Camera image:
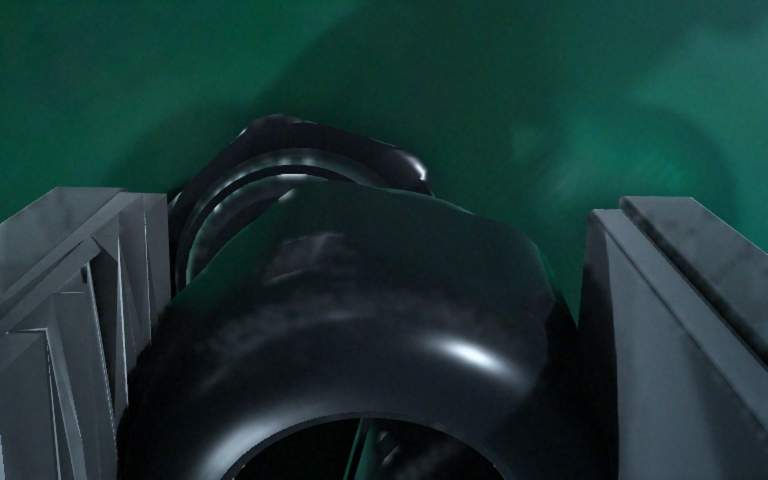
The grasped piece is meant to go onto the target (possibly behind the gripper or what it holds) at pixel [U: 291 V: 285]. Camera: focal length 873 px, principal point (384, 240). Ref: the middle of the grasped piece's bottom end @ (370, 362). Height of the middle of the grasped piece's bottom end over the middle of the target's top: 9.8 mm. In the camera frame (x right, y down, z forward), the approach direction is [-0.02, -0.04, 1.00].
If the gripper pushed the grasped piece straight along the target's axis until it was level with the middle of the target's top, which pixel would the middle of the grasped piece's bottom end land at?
(369, 346)
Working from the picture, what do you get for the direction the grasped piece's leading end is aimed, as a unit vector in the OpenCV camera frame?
[-0.01, -0.40, 0.92]
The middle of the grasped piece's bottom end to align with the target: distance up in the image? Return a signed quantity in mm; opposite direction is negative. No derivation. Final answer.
7.0
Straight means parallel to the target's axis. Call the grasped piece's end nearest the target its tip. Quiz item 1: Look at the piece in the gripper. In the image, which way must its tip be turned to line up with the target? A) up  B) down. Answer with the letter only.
B
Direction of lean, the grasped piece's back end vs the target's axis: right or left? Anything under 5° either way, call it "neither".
neither
